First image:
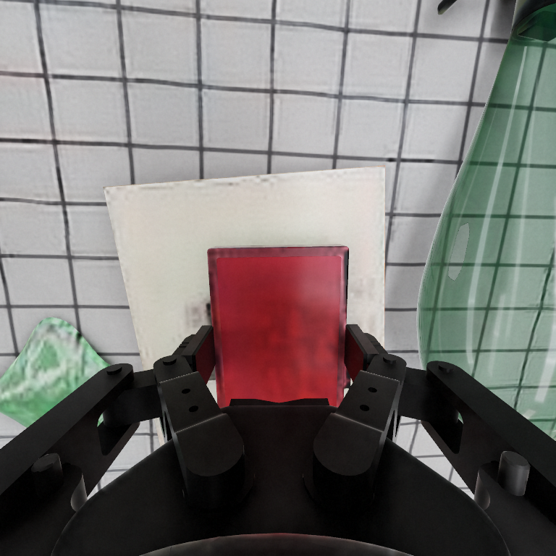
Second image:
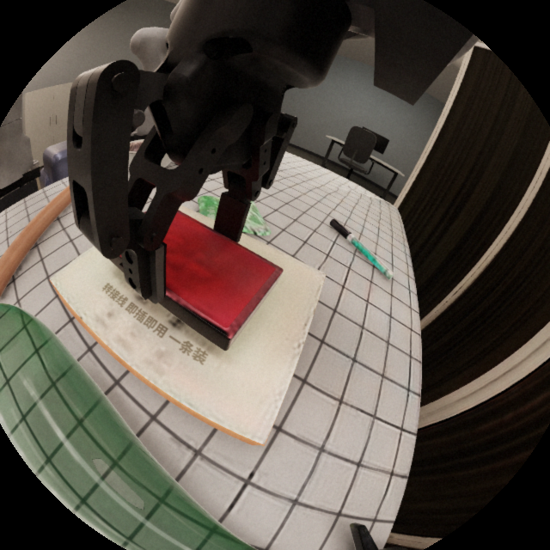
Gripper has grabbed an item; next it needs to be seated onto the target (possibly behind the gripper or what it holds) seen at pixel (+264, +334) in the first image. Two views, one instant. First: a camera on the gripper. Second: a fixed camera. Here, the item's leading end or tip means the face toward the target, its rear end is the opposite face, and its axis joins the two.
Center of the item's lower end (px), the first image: (279, 345)
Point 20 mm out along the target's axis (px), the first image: (265, 348)
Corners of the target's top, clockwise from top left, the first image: (100, 186), (386, 163), (384, 443), (165, 473)
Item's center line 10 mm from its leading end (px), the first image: (279, 354)
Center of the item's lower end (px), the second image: (183, 265)
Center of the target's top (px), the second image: (190, 276)
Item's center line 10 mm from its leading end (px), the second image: (184, 254)
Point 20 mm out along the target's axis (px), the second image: (191, 257)
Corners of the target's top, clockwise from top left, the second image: (48, 279), (170, 199), (326, 273), (266, 447)
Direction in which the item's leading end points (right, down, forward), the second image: [-0.33, 0.72, 0.61]
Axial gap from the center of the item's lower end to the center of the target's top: 19 mm
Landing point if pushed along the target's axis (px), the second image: (184, 283)
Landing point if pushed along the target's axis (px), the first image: (277, 332)
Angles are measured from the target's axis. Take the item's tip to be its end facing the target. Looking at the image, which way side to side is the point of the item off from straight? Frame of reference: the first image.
Right
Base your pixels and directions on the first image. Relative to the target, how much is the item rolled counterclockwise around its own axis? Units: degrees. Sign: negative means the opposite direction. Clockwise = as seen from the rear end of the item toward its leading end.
-4
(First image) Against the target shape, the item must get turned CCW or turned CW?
CCW
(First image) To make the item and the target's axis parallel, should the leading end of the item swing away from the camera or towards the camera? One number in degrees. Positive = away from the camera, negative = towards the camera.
-1
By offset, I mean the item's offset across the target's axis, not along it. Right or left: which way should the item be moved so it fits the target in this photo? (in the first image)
left
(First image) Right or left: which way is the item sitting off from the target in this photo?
right
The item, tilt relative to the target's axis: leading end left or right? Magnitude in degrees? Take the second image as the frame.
4° left
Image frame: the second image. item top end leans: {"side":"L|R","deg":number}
{"side":"R","deg":4}
